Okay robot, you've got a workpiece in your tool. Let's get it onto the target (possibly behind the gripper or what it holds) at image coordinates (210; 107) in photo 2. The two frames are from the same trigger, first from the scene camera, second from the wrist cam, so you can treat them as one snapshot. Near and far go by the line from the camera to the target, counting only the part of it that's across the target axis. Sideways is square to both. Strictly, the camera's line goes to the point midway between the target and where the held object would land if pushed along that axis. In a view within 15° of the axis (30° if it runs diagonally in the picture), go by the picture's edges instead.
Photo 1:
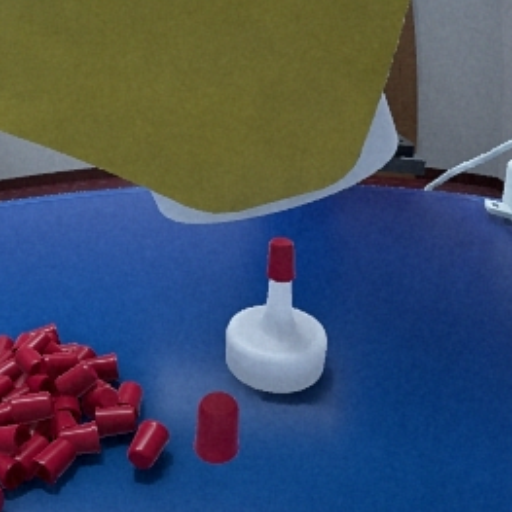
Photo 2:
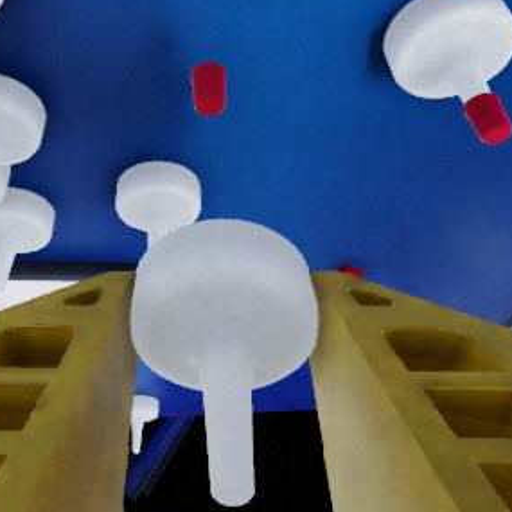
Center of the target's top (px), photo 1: [218, 402]
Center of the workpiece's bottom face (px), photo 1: [275, 164]
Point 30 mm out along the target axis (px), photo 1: [217, 231]
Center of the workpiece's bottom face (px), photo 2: [221, 287]
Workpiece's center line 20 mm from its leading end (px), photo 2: [226, 383]
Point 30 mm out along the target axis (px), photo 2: [216, 222]
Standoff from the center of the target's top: 39 mm
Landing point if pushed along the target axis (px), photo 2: [211, 131]
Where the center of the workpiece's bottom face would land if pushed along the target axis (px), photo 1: [265, 405]

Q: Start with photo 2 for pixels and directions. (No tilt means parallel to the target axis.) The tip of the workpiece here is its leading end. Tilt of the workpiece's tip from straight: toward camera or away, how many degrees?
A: Away, 18°

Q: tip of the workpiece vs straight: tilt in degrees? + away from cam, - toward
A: +18°

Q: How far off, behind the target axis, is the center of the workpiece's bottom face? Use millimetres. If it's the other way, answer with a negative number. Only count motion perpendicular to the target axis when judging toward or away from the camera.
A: 8

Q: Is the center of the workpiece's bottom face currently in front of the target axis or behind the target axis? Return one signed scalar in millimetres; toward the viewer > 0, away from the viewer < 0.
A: -8

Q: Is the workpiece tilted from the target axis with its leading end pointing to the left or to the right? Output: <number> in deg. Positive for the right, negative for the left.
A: 0

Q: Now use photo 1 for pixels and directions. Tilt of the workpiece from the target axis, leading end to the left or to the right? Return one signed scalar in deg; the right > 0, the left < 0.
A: 18

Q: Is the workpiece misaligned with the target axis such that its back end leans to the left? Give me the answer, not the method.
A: Yes
